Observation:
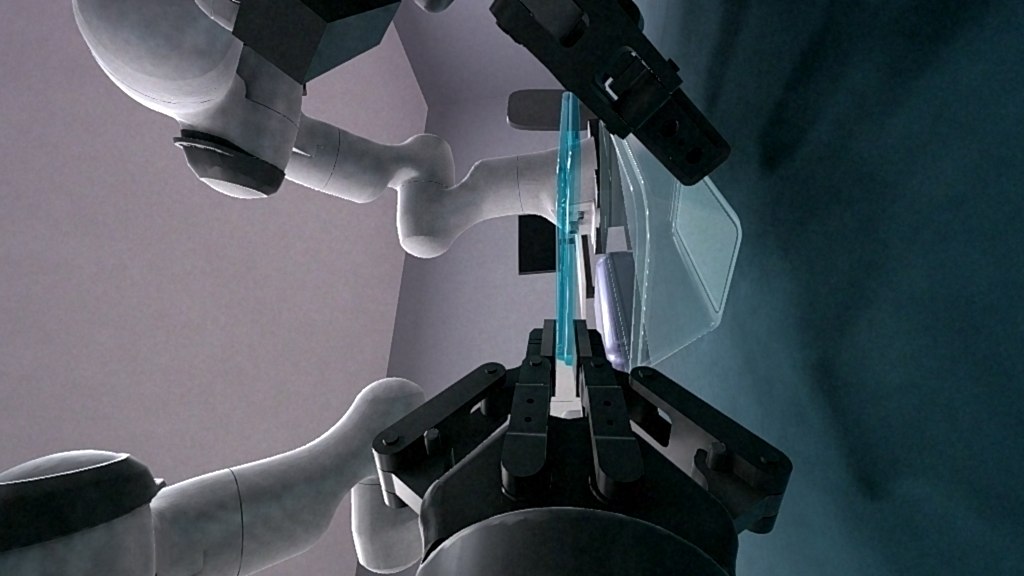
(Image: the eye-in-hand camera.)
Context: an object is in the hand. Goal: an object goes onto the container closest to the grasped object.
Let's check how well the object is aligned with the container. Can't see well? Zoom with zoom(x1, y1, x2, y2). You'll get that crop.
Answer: zoom(300, 0, 780, 480)
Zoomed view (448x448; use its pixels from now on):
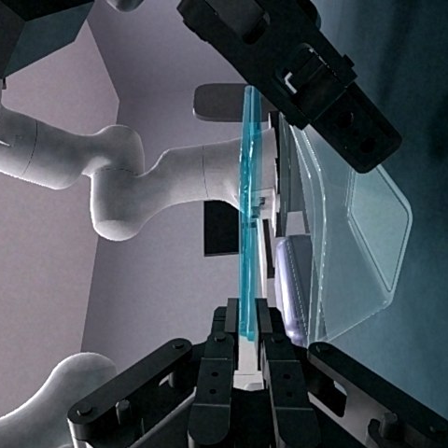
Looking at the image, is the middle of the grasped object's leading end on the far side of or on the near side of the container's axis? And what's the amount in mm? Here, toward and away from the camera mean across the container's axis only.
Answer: Can't tell exactly from this view: somewhere between 18.0 mm to the near side and 4.0 mm to the far side. I'd look again from closer, or from another side.
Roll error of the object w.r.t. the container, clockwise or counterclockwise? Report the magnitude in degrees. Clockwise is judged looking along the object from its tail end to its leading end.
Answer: counterclockwise, 1 deg
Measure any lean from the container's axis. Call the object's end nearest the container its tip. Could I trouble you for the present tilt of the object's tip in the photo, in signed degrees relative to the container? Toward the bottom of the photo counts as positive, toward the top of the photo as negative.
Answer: +6°
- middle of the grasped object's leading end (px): (257, 207)
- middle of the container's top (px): (292, 218)
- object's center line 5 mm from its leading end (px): (248, 207)
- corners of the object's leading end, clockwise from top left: (259, 73), (263, 161), (254, 365), (254, 225)
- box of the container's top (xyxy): [279, 94, 317, 365]
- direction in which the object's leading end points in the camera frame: [0.99, 0.02, -0.14]
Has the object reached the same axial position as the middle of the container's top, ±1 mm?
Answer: no
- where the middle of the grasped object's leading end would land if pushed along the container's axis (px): (292, 203)
